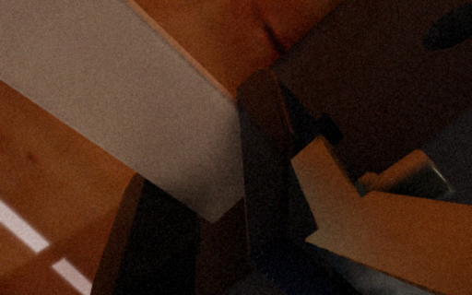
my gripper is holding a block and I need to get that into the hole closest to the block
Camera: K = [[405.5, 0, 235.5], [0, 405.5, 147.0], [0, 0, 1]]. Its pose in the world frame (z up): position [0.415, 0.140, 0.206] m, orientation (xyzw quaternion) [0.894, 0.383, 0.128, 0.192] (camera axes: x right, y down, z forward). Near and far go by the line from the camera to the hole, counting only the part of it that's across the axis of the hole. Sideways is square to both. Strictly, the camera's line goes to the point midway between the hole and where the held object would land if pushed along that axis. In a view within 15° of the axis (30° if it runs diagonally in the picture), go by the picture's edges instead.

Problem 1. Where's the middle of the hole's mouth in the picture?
(296, 155)

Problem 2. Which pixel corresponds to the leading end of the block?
(241, 174)

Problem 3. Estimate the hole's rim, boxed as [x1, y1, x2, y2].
[255, 112, 345, 202]

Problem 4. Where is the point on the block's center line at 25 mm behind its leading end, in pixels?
(166, 113)

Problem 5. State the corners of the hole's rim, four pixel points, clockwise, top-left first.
(255, 170), (326, 112), (345, 136), (263, 202)

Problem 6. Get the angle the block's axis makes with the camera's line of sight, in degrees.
56

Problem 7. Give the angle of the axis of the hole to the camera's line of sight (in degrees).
61

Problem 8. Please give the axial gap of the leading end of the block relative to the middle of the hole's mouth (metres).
0.0074

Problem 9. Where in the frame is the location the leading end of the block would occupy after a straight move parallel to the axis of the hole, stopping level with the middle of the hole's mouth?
(261, 192)

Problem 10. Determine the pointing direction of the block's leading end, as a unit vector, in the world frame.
[0.99, 0.00, -0.17]

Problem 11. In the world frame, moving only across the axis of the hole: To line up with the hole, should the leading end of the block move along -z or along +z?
-z

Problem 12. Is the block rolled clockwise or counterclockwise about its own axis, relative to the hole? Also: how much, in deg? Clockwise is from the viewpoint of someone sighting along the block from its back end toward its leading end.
6° counterclockwise

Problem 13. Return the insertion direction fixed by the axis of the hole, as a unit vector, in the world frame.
[1.00, 0.00, 0.00]

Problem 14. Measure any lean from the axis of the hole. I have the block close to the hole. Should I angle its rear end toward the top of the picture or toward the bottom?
Top

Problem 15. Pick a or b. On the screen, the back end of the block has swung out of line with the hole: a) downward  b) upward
a

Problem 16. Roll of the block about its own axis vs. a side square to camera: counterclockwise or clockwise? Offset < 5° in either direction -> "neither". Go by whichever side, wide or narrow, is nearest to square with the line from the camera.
clockwise

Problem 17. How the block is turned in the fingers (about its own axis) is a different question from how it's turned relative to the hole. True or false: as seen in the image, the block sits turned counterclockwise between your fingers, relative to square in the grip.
True

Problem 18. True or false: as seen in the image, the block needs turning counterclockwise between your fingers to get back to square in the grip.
False

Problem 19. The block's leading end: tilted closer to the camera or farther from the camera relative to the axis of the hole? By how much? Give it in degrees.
9° farther

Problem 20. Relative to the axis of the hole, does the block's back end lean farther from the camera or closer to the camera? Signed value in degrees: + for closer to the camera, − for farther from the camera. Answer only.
9

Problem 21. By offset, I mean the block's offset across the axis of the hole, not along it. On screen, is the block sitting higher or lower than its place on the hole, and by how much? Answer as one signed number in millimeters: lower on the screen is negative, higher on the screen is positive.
-12.9 mm

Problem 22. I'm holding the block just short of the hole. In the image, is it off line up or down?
down
